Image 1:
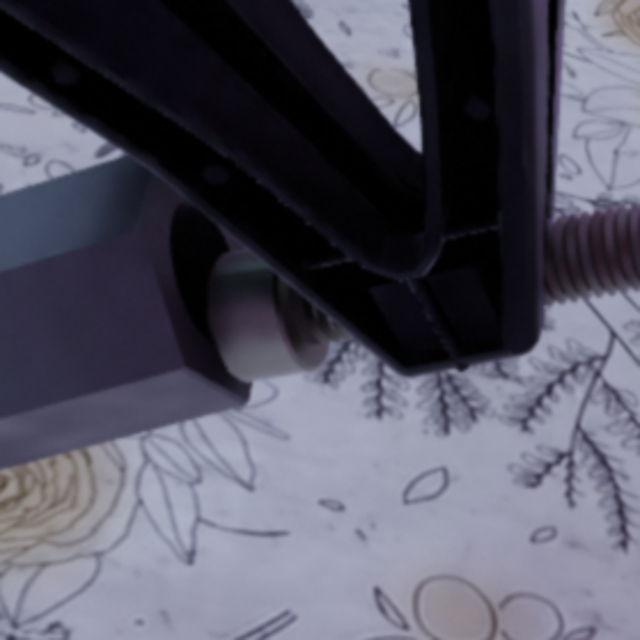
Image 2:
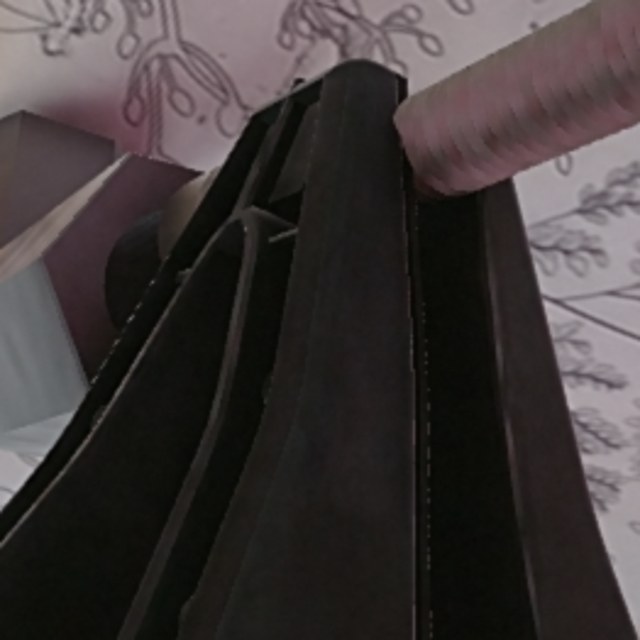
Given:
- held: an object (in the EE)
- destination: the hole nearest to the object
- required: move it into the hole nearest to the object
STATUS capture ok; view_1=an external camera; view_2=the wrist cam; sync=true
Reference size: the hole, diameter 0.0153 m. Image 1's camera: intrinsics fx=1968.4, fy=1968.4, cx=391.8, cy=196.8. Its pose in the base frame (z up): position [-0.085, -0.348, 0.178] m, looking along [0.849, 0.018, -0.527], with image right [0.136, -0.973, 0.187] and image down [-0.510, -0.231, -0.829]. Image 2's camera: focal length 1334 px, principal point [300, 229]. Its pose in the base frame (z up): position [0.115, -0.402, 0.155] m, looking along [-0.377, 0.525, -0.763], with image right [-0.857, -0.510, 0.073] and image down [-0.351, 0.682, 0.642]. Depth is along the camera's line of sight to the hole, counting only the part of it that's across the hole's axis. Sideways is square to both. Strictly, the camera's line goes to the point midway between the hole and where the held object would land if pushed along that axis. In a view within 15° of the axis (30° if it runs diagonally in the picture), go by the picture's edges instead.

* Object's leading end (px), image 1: [233, 318]
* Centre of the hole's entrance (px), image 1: [207, 274]
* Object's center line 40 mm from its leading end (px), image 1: [616, 250]
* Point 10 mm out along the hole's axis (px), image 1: [297, 248]
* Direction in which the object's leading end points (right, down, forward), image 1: [-0.92, 0.18, 0.34]
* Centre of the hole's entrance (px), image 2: [183, 289]
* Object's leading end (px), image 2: [217, 247]
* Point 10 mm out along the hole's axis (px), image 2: [228, 269]
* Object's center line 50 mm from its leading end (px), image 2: [607, 66]
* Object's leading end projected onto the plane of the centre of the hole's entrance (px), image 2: [212, 250]
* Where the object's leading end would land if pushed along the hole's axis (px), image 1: [222, 321]
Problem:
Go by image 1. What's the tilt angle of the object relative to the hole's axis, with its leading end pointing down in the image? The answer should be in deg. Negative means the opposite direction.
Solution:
-5
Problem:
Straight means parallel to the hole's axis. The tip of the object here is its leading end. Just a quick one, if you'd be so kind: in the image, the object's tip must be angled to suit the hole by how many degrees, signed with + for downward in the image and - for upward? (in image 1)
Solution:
+5°
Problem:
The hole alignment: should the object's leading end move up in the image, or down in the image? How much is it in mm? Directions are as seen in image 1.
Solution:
Up, 4.9 mm
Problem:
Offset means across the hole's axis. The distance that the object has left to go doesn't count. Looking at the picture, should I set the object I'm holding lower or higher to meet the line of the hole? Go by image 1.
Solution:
higher
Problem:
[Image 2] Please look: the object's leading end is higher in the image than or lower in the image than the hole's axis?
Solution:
Higher
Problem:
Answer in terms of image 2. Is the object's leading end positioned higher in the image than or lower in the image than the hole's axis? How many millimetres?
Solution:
Higher, 2.1 mm
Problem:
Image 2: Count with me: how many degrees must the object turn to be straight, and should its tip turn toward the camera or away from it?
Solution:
6 degrees, away from the camera.
